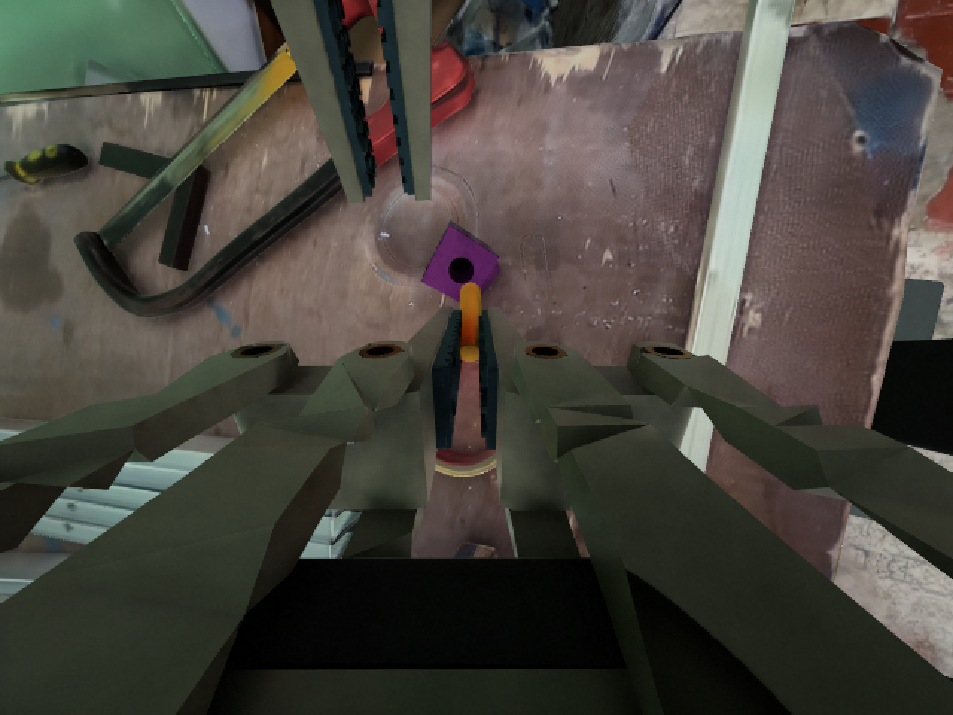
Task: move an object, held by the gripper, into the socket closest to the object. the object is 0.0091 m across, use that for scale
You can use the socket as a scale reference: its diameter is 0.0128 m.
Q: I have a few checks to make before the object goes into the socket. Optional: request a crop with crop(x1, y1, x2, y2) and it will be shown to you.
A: crop(400, 200, 550, 350)
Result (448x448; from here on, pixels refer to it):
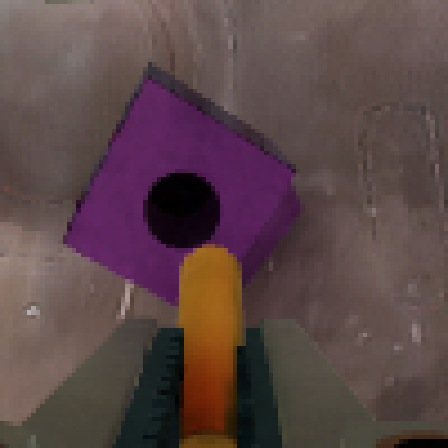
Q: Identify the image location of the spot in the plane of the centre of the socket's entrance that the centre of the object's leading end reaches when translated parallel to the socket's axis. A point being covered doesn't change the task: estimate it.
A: (205,236)
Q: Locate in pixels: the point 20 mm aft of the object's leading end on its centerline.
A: (209,340)
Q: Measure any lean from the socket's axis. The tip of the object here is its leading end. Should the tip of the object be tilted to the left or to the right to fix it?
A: The tip should be tilted to the left.
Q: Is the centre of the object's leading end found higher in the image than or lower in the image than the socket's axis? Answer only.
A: lower
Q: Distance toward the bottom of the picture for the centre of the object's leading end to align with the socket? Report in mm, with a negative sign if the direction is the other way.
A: -4.3
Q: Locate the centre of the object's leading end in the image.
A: (210,264)
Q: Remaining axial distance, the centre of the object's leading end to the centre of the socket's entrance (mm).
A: Can't tell exactly when looking along the axis: roughly 8 to 23 mm. A look from the side would settle it.
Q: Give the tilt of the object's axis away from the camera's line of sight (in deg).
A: 30°
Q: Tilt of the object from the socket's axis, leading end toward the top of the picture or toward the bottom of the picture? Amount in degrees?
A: up, 15°
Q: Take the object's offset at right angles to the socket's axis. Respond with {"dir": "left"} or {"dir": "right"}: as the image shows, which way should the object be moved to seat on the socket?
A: {"dir": "left"}
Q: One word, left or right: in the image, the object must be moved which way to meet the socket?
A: left
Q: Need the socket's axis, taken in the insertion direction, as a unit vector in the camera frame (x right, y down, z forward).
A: [-0.07, -0.49, 0.87]
